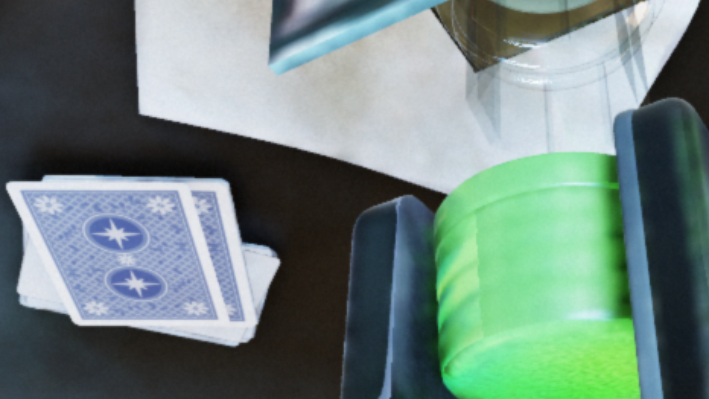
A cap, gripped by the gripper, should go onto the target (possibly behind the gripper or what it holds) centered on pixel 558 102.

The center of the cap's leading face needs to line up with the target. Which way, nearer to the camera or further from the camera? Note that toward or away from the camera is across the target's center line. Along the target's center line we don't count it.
Nearer

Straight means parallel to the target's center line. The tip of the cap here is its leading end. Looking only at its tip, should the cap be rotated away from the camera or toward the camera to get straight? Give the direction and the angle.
Away from the camera, 9.4°

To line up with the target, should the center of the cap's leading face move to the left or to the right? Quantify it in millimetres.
1 mm right

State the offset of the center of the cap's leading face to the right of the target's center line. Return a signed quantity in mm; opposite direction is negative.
-1

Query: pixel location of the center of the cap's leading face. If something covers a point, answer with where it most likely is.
(558, 218)

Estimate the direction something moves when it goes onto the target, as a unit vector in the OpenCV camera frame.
[0.00, -0.75, 0.66]

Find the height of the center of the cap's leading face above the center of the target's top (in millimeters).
15

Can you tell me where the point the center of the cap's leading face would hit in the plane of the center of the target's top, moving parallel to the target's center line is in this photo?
(551, 113)

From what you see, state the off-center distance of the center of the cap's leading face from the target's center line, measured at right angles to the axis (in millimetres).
2
